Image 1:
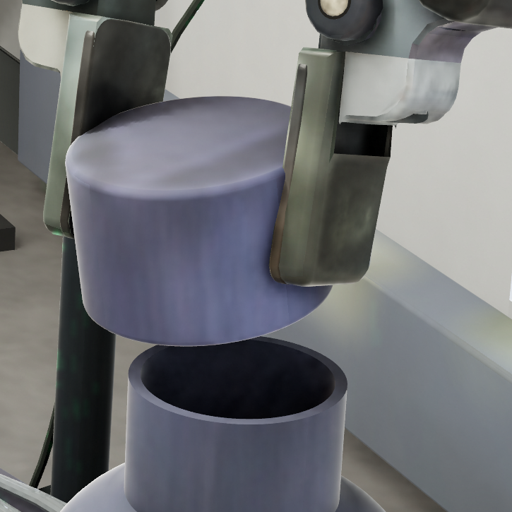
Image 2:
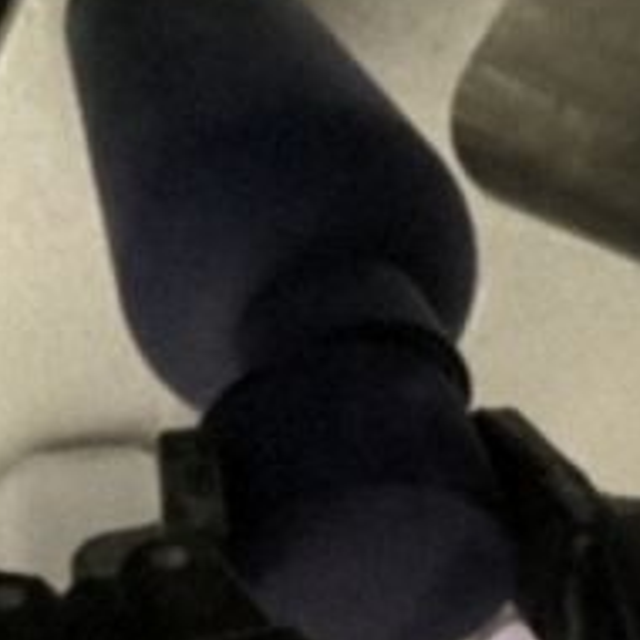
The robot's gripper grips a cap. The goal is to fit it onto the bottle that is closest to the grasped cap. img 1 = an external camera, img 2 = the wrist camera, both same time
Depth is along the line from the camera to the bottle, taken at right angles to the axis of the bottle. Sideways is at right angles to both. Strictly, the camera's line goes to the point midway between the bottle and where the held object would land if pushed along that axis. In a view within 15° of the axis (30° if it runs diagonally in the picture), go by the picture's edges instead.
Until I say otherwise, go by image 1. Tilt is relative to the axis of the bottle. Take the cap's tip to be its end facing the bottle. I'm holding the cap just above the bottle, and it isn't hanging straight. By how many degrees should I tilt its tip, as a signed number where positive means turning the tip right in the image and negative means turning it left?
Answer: -8°

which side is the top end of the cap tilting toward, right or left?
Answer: left

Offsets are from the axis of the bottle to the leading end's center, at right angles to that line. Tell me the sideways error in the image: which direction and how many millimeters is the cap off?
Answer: Left, 5.6 mm

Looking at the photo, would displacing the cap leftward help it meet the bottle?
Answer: No

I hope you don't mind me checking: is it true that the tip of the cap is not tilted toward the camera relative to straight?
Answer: Yes

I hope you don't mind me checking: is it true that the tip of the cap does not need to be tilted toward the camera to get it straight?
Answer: No

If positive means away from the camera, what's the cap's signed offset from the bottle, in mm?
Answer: +8.6 mm

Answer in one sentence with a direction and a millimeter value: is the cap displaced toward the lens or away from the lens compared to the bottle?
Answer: It is displaced 8.6 mm away from the lens.

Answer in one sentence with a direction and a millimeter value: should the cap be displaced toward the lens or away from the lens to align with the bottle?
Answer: It should be displaced 8.6 mm toward the lens.
